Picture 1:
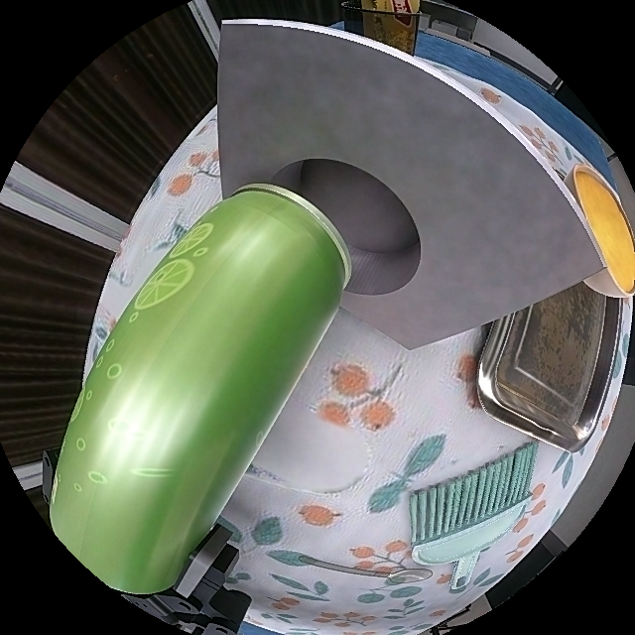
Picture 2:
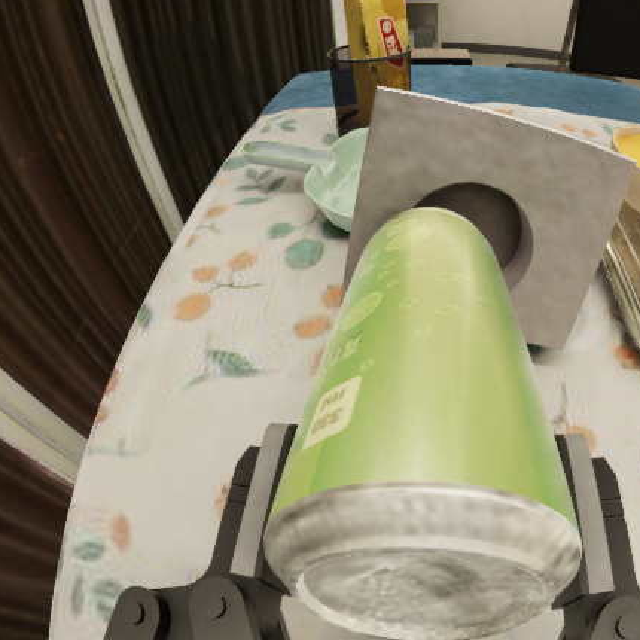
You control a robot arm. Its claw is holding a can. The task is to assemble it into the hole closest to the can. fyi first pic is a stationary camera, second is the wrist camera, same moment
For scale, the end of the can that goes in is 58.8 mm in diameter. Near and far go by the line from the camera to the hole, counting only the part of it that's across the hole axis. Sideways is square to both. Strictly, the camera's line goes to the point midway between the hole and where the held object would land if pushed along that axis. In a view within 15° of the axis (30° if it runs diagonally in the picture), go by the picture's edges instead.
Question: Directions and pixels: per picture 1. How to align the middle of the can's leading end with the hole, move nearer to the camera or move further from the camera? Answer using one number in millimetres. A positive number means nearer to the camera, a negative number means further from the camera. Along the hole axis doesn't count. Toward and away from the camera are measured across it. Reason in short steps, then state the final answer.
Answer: Picture 1: leading end at (284, 245), hole at (334, 238)
Picture 2: leading end at (428, 268), hole at (467, 247)
Let g be the gap along the axis, d the offset away from picture 1's camera, and s the offset to the right in picture 1
s ≈ -12.9 mm
In picture 1 it looks 12.7 mm out along the axis: 0.76 g + 0.65 d + 0.07 s = 12.7
In picture 2 it looks -18.6 mm across the axis (right is positive): -0.62 d + 0.78 s = -18.6
Solving: g = 6.1 mm, d = 13.8 mm
Answer: 13.8

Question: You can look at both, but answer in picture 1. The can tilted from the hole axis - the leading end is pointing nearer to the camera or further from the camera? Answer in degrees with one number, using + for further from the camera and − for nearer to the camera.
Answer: -1

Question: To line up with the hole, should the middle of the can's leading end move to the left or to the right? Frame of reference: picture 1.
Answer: right

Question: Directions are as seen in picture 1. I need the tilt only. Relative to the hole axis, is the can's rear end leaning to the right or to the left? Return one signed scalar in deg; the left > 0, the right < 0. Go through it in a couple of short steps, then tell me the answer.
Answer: Leading end at (284, 245)
50 mm back along its center line: (201, 357)
If it were straight, that would be at (201, 358)
The difference has a component of 0.6 px to the left
At about 3.12 px/mm, that's 0.6 / 3.12 = 0.2 mm
Its rear end leans asin(0.2 / 50) = 0° that way
Answer: 0
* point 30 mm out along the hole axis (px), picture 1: (288, 305)
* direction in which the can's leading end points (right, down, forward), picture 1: [0.48, -0.80, 0.36]
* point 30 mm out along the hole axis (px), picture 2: (473, 273)
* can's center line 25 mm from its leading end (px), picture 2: (427, 292)
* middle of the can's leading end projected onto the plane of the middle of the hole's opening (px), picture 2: (428, 263)
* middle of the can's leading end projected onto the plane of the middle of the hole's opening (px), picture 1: (292, 235)

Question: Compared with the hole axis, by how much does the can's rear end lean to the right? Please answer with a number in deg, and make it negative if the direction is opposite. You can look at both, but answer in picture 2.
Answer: -1

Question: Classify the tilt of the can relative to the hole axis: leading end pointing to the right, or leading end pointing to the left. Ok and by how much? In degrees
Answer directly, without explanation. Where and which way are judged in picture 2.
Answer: 1° right
